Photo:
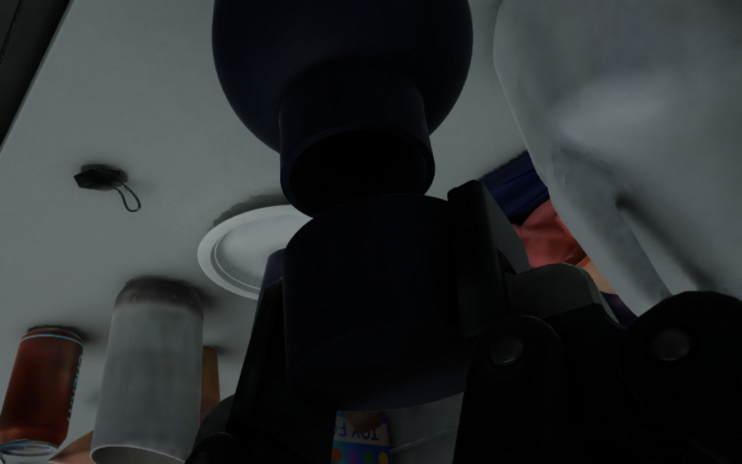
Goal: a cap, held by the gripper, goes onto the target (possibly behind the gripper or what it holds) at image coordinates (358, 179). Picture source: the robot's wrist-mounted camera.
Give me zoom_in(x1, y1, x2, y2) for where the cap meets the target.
zoom_in(110, 20, 540, 450)
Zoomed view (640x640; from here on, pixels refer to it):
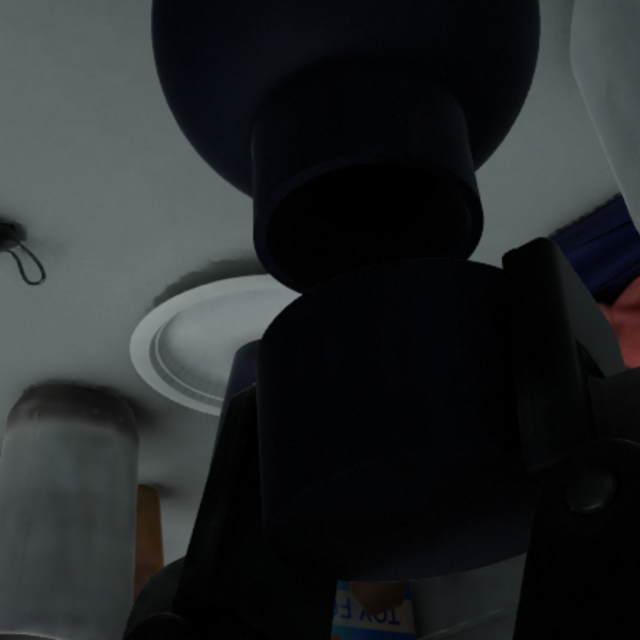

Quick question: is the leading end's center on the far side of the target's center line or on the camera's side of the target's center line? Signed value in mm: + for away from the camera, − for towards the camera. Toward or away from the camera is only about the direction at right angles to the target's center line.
-0.6

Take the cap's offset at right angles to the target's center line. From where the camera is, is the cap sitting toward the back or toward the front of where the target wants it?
front

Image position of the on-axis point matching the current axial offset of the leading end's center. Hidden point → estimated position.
(383,355)

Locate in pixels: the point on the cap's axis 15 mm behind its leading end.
(421,444)

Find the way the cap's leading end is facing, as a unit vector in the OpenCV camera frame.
[-0.13, -0.80, 0.58]

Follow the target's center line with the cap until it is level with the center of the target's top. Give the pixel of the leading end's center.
(389,232)

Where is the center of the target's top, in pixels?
(369,237)

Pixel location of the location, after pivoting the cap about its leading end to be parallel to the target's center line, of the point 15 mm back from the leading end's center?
(417,446)

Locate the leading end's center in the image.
(404,350)

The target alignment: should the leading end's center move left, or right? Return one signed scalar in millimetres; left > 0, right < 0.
3.1

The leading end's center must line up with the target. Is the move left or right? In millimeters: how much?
3.1 mm left

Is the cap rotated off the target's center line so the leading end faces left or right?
left

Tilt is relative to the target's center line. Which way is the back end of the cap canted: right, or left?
It's canted right.

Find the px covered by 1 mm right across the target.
6.3

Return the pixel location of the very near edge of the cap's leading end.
(394,256)

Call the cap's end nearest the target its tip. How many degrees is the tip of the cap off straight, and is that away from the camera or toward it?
2°, away from the camera

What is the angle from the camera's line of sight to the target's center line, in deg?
51
